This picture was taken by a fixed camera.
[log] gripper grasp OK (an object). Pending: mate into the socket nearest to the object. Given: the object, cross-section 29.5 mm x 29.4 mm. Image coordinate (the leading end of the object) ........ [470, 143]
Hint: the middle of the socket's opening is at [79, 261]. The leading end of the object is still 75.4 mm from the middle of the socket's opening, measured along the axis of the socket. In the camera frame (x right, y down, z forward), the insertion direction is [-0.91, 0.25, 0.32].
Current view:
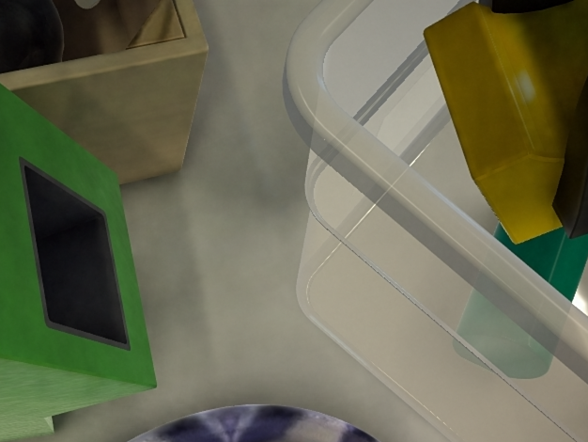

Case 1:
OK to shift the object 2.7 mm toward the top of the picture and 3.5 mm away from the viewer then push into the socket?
Not yet. That move goes the wrong way. Tilt the object's rear end 7° toward the bottom of the picture and 10° away from the viewer, pivoting on its leading end. Twist it 9° anticlockwise, as seen from its rear end. Move the object 2.7 mm toward the top of the picture and 3.5 mm toward the viewer. Then push it straight in.
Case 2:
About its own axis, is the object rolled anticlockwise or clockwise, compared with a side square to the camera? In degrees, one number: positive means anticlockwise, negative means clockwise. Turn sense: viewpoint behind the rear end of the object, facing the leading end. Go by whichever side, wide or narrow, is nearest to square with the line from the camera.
-31
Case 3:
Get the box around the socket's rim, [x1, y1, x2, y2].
[23, 164, 127, 344]
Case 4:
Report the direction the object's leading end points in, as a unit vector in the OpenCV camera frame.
[-0.81, 0.32, 0.50]
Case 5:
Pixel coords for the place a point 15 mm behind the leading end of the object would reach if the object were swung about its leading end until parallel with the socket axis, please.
[564, 112]
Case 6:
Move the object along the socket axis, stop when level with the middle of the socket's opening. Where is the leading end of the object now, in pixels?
[91, 271]
